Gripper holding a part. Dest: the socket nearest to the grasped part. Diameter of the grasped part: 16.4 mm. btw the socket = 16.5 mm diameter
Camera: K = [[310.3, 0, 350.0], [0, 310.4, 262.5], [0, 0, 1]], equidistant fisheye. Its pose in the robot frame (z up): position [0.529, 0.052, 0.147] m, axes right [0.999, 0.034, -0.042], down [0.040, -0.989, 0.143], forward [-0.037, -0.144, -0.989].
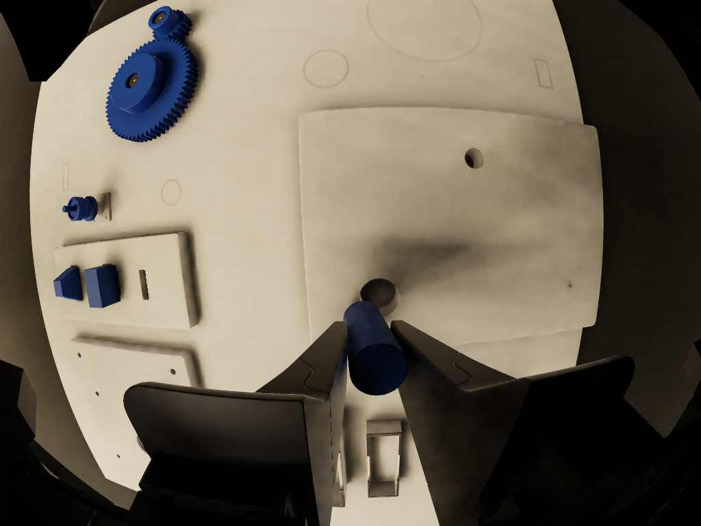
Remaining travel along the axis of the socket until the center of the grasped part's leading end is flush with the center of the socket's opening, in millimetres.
Hard to tell when looking along the axis: about 0 to 9 mm. A side view would settle it.

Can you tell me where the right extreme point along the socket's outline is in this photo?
(399, 296)

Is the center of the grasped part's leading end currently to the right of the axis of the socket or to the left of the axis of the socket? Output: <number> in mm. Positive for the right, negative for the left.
-7.8

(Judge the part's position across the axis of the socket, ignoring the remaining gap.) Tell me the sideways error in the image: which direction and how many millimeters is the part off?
Left, 7.8 mm

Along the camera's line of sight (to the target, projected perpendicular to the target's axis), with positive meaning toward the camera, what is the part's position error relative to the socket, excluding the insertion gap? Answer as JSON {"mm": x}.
{"mm": -8.2}

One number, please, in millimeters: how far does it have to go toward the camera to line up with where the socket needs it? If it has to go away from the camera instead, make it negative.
+8.2 mm

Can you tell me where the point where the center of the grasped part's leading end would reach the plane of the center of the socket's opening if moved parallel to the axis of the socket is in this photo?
(362, 317)

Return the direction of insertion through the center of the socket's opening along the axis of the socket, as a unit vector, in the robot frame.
[0.00, 0.00, -1.00]

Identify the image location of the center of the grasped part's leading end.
(362, 319)

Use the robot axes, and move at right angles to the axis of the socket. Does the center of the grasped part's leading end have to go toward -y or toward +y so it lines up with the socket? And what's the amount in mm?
9.1 mm +y

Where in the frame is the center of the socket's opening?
(379, 298)

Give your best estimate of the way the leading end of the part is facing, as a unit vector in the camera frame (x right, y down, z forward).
[-0.06, -0.12, 0.99]

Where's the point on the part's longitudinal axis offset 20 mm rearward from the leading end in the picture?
(367, 335)

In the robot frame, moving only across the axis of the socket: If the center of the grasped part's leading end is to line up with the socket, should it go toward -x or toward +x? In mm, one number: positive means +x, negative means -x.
6.7

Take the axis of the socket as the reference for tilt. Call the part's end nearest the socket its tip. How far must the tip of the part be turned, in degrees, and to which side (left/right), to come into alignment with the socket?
6 degrees, right

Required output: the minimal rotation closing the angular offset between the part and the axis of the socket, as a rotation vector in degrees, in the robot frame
[2, -6, 0]

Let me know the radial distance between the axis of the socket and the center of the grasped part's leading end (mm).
11.3
